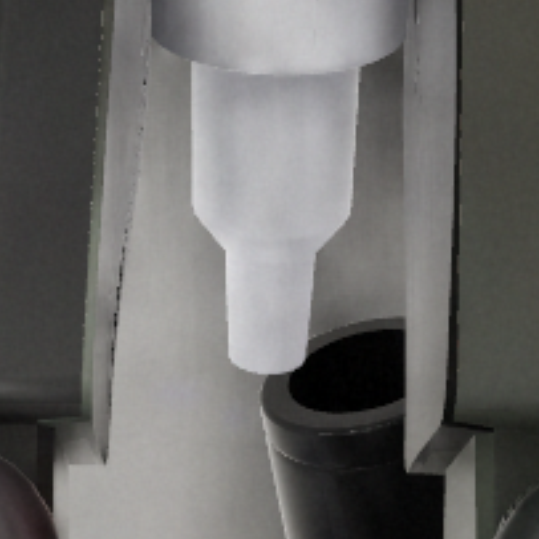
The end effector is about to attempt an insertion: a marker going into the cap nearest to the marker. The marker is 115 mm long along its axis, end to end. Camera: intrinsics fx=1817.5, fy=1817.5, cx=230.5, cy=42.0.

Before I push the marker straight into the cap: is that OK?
No. Swing the marker's back end 15° left and 2° to the far side, pivoting on its leading end. Shift the marker 6.5 mm right and 2.1 mm to the far side. Then guide it straight in.
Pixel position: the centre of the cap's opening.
(364,369)
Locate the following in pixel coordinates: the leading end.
(267,367)
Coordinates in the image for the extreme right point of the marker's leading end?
(305,366)
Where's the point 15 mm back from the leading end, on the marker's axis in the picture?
(272,164)
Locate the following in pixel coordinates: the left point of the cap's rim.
(288,390)
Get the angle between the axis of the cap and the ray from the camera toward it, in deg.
61
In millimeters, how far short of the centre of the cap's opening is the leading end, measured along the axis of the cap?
3.2 mm
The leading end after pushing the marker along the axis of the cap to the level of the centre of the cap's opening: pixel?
(278,408)
